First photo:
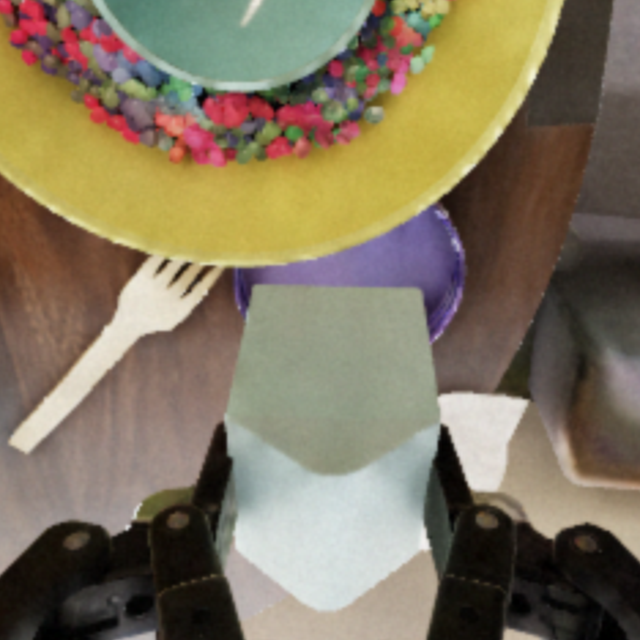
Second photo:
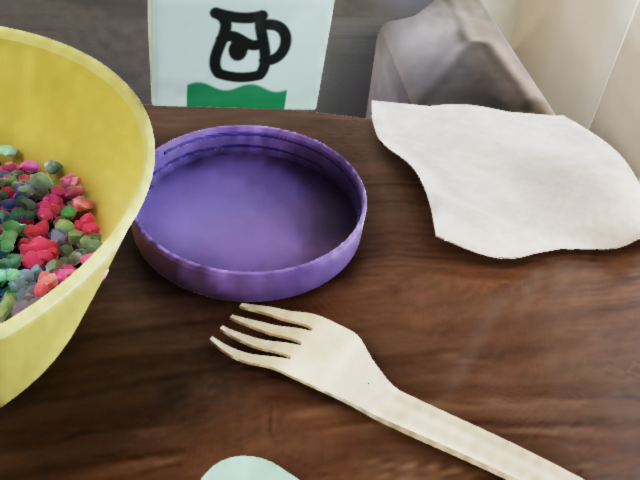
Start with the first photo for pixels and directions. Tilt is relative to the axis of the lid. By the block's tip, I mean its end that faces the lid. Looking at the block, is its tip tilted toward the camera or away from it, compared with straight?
toward
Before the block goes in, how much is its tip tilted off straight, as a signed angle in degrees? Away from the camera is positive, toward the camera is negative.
-4°
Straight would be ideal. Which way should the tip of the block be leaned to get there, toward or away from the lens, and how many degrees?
Away from the lens, 4°
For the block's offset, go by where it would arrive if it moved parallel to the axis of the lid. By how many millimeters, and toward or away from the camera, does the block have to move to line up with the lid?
9 mm away from the camera.
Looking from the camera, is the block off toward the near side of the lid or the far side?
Near side
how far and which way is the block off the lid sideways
6 mm left
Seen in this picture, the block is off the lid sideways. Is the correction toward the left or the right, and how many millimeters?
Toward the right, 6 mm
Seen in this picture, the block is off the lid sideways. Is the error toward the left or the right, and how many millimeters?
Toward the left, 6 mm
